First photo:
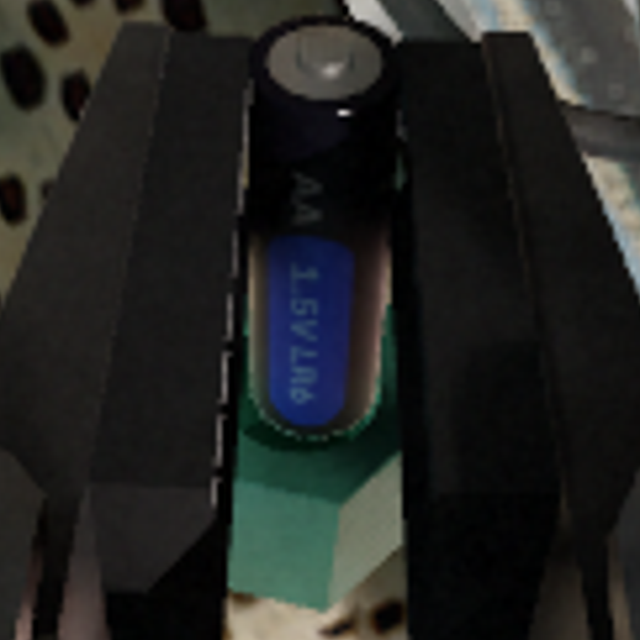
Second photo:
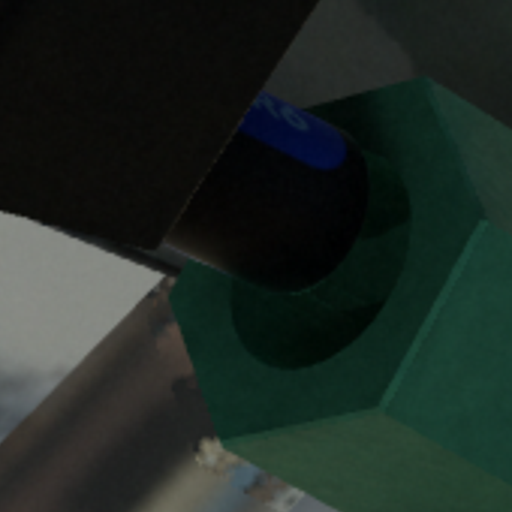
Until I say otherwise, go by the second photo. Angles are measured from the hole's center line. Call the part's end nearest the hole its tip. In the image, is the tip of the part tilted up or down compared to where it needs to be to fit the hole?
up

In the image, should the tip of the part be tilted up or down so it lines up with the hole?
down

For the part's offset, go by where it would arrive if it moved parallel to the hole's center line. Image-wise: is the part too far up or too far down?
Too far up

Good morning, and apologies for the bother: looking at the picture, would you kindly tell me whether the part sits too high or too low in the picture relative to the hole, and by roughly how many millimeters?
Too high, by 2.6 mm
